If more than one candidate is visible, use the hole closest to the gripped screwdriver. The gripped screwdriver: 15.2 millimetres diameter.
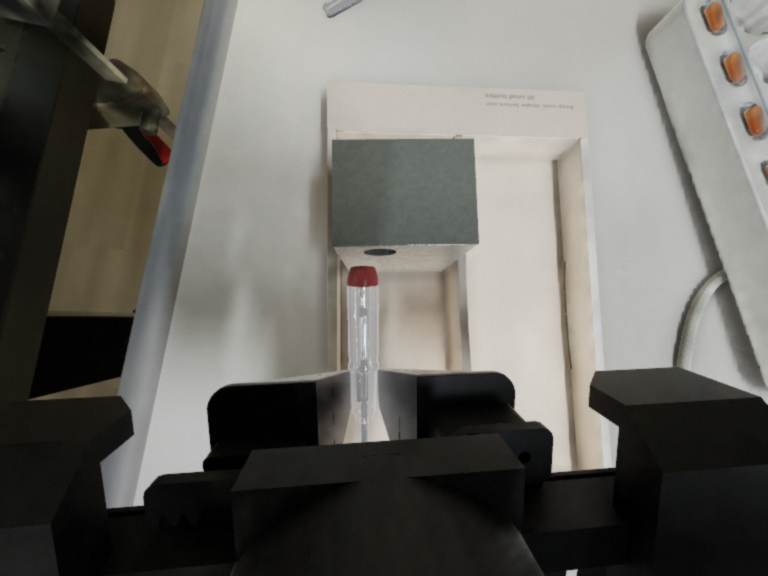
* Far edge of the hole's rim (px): [379, 255]
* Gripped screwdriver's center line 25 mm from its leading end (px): [363, 318]
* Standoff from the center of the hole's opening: 8.0 mm

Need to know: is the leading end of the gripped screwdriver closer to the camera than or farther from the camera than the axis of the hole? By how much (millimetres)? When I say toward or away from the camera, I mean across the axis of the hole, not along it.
Hard to tell from this view: probably between 9.0 mm closer and 1.0 mm farther. I'd look again from closer, or from another side.
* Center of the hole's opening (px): [380, 252]

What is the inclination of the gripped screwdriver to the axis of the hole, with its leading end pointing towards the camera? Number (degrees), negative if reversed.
13

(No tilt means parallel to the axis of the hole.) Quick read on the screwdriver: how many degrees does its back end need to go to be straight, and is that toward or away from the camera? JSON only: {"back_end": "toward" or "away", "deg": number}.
{"back_end": "toward", "deg": 13}

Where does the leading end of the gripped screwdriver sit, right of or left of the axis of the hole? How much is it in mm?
8.6 mm left
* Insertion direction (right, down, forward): [-0.02, -1.00, 0.09]
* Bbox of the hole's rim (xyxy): [363, 248, 396, 255]

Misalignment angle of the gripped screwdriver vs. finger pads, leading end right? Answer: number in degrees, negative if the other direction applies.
1
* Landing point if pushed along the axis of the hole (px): [362, 250]
